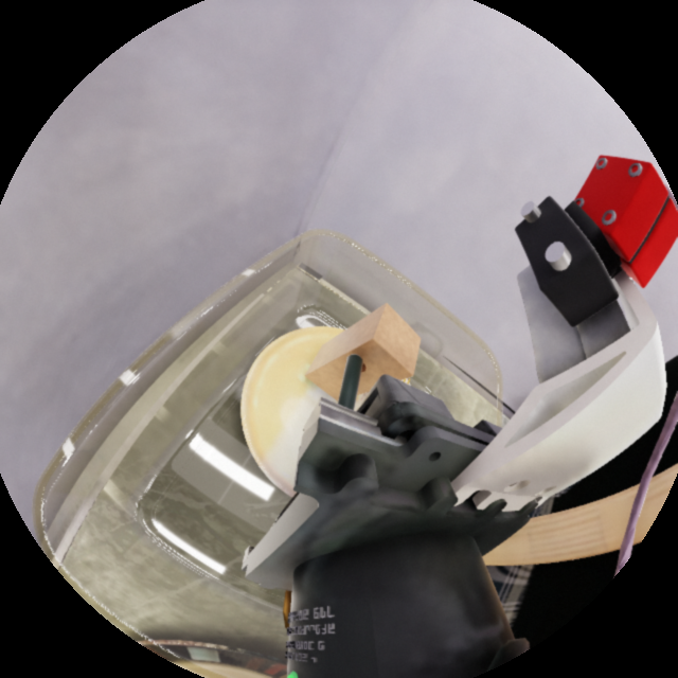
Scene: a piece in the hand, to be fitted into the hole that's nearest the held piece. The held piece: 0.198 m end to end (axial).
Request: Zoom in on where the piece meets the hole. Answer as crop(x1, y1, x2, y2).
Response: crop(290, 290, 400, 400)
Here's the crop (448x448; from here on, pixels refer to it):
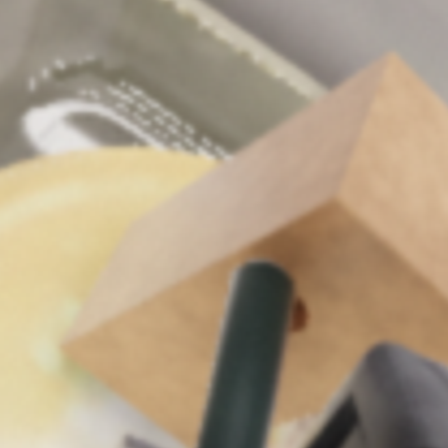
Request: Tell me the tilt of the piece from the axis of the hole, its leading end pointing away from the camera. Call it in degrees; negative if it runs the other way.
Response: +4
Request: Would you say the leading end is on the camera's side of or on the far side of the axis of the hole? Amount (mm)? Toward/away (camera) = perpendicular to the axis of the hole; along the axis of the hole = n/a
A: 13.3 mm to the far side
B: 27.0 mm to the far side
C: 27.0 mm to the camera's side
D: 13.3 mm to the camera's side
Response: D
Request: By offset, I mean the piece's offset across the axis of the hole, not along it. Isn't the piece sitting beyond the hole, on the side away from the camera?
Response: No
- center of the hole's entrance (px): (265, 305)
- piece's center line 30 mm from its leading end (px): (242, 396)
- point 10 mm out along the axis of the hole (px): (250, 341)
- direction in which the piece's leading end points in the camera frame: [0.19, -0.69, 0.70]
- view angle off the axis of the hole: 53°
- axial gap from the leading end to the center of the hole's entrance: 2.3 mm
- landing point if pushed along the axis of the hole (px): (270, 263)
